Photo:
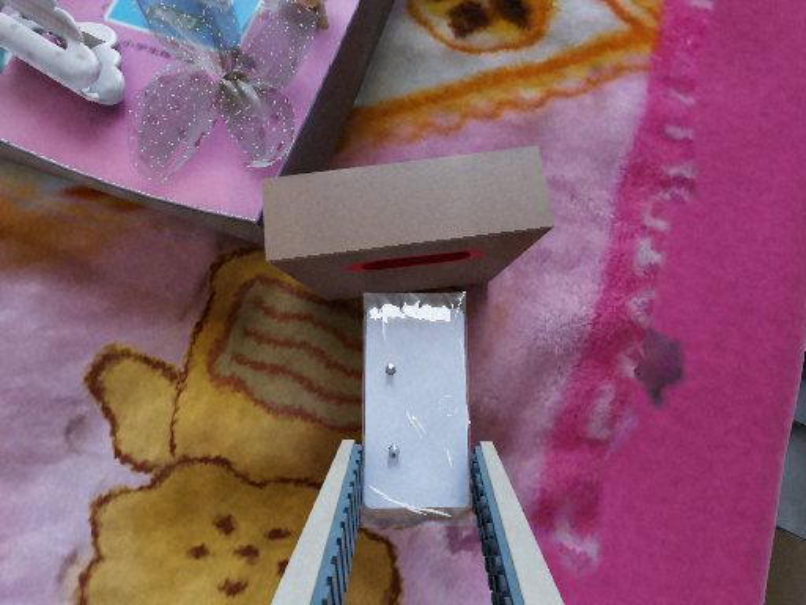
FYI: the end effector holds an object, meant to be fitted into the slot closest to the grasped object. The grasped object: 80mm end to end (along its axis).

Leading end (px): x=414, y=292
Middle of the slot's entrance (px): x=416, y=260
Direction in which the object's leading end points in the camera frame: [0.00, -0.99, 0.14]
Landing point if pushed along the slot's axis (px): x=410, y=263

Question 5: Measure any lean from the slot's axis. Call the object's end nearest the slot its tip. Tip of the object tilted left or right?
Right

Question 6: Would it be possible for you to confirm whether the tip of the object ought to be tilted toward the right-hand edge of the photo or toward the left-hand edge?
It ought to be tilted toward the left-hand edge.

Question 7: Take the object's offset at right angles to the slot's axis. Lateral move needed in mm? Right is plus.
2.2 mm

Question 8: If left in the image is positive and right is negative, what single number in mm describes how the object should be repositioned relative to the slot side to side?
-2.2 mm

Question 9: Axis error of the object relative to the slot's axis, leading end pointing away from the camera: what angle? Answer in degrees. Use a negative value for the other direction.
-1

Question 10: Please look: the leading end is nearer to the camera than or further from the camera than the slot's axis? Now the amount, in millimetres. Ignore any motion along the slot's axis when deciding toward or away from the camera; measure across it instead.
Further, 1.7 mm
